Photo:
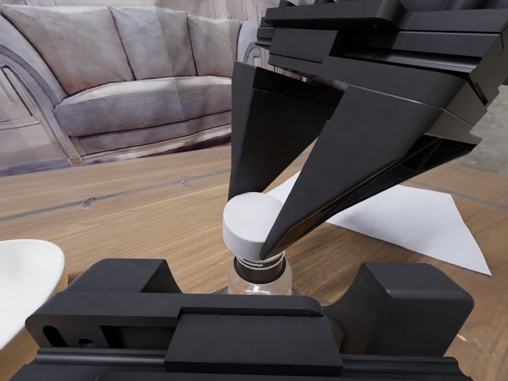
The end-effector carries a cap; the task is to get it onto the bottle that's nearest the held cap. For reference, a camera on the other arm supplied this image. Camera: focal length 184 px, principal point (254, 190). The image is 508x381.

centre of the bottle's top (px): (259, 241)
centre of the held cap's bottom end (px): (253, 234)
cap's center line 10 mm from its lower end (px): (255, 224)
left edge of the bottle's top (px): (235, 241)
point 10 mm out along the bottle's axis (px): (260, 229)
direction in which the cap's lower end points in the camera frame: [-0.11, 0.77, 0.63]
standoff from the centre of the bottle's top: 11.0 mm
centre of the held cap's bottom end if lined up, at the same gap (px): (260, 228)
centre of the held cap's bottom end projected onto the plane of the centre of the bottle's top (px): (253, 248)

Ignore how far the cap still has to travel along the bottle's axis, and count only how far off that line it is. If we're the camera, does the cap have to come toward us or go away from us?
away from us

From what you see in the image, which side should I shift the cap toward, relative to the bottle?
The right

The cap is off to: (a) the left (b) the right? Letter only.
a

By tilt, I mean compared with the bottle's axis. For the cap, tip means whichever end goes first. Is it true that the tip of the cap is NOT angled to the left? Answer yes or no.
no

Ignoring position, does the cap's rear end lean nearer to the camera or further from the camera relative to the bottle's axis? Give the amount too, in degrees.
nearer, 13 degrees

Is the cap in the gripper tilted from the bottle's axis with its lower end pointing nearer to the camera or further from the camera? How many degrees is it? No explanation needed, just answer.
further, 13 degrees
